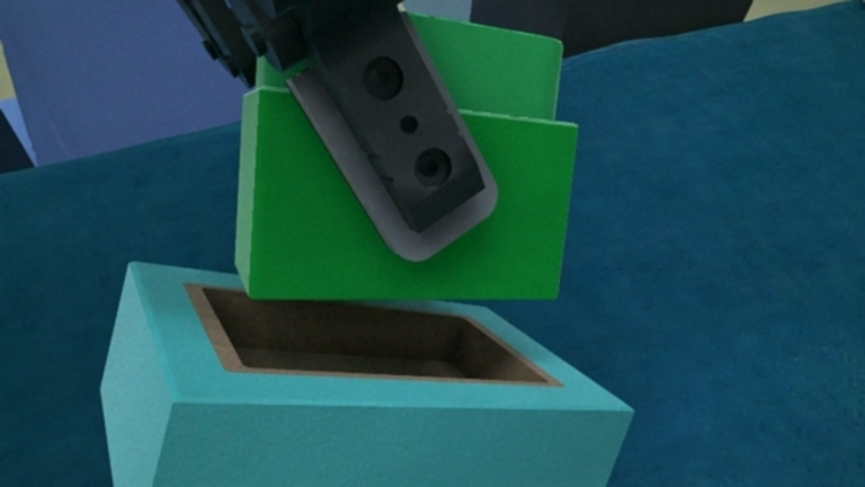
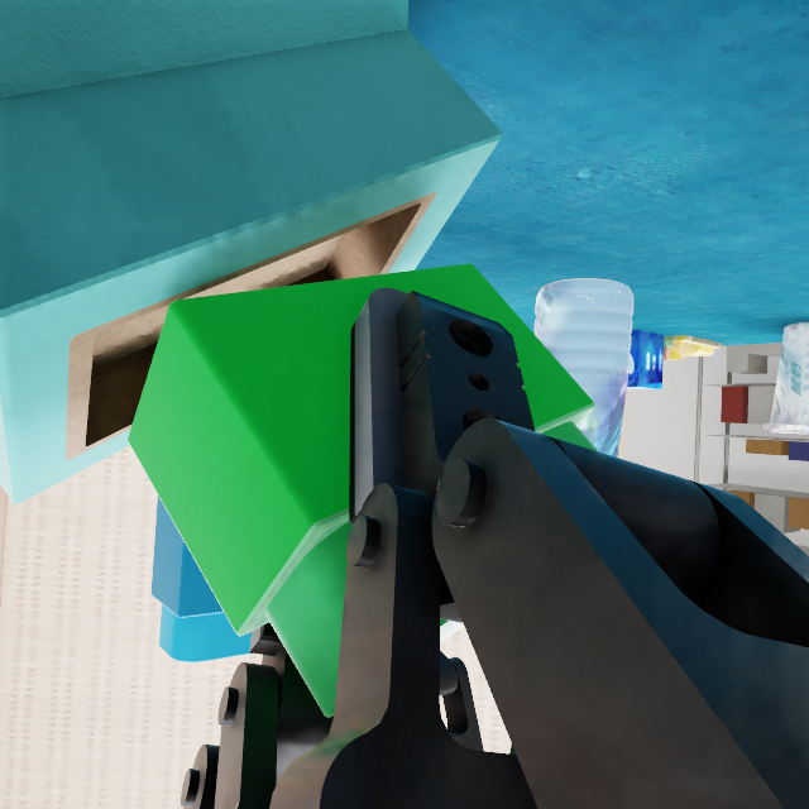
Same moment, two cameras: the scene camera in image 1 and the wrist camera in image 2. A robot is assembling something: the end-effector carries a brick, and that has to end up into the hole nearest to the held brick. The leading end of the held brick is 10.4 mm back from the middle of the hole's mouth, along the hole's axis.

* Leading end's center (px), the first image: (393, 281)
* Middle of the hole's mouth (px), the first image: (380, 336)
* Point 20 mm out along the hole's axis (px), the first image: (408, 244)
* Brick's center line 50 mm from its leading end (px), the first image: (414, 35)
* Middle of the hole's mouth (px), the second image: (262, 318)
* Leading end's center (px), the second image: (315, 343)
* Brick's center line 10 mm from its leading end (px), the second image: (347, 386)
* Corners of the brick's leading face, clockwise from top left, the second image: (169, 299), (473, 261), (401, 368), (125, 441)
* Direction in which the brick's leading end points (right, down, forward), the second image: [-0.57, -0.75, 0.33]
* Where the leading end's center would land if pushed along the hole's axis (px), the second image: (279, 298)
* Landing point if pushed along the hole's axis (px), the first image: (379, 327)
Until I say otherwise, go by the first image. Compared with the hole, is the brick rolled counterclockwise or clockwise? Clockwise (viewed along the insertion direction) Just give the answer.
Clockwise
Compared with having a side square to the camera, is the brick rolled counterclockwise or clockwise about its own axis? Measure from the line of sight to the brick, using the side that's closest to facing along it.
Counterclockwise
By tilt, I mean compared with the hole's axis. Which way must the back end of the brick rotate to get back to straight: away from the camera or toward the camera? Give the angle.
Toward the camera, 2°
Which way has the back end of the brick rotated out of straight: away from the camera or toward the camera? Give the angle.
Away from the camera, 2°
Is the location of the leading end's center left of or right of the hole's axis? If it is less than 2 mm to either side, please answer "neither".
neither
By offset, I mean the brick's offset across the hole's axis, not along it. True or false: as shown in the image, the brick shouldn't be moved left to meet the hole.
True
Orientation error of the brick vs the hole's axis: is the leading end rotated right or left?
Right
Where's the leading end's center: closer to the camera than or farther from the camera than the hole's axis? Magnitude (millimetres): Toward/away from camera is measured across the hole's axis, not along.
Farther, 5.3 mm
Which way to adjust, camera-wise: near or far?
Near.
